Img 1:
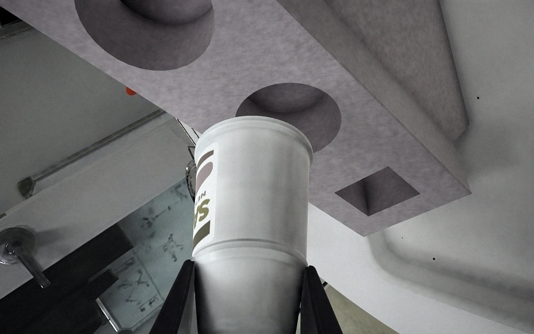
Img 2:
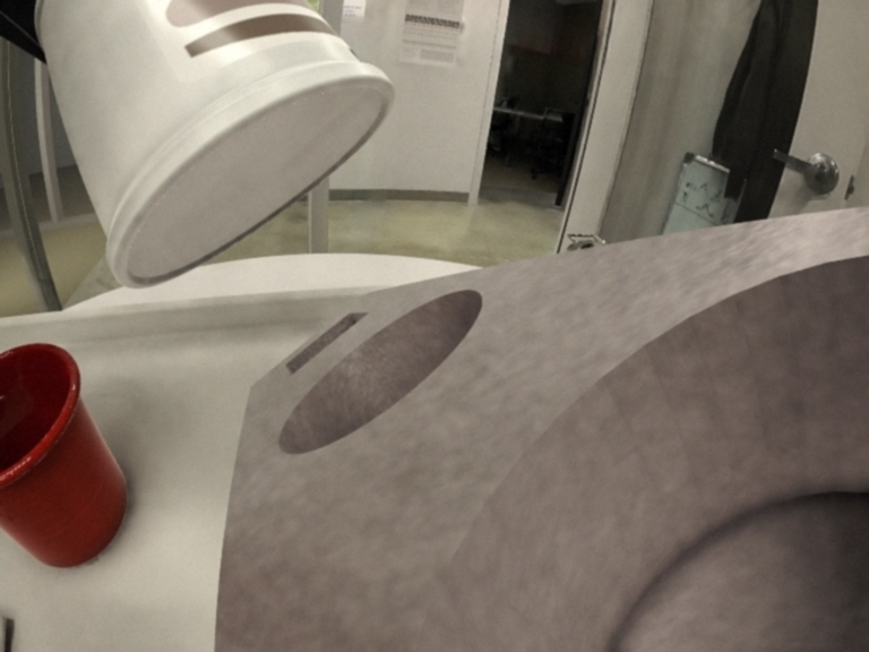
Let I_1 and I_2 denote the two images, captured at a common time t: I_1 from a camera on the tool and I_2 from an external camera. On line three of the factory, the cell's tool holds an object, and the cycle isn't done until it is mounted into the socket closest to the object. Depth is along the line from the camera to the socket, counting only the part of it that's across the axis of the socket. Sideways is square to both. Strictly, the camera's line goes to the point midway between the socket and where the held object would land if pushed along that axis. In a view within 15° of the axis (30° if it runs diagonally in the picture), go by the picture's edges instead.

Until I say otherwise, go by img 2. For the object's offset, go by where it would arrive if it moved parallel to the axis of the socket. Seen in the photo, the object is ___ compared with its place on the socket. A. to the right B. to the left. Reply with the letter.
A
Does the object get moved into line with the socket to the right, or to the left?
left
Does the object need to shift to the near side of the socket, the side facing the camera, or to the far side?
far
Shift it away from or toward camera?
Away
